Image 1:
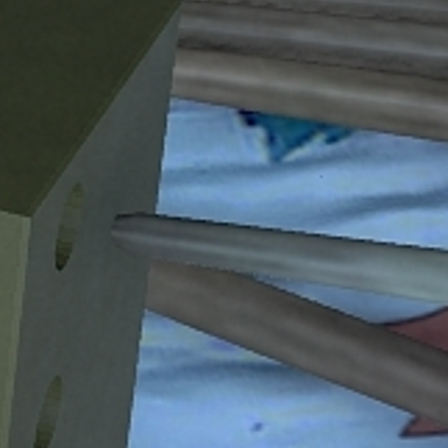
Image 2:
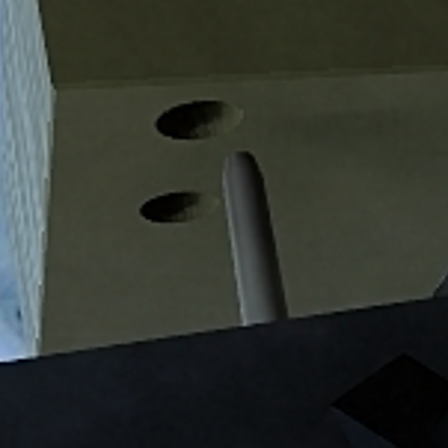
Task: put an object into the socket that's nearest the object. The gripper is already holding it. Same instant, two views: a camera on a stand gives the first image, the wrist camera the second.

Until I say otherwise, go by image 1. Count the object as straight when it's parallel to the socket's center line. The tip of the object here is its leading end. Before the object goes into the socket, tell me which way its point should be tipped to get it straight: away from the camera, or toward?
Toward
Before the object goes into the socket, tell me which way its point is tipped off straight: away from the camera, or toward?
Away
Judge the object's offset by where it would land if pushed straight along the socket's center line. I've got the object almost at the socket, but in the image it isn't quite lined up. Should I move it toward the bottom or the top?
bottom
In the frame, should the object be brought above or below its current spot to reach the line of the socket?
Below
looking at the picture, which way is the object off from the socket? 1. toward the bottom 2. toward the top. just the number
2
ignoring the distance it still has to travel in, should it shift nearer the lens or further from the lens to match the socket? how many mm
nearer the lens, 3.3 mm
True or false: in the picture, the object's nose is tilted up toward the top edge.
False
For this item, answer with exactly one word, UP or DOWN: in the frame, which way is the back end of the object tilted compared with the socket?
UP
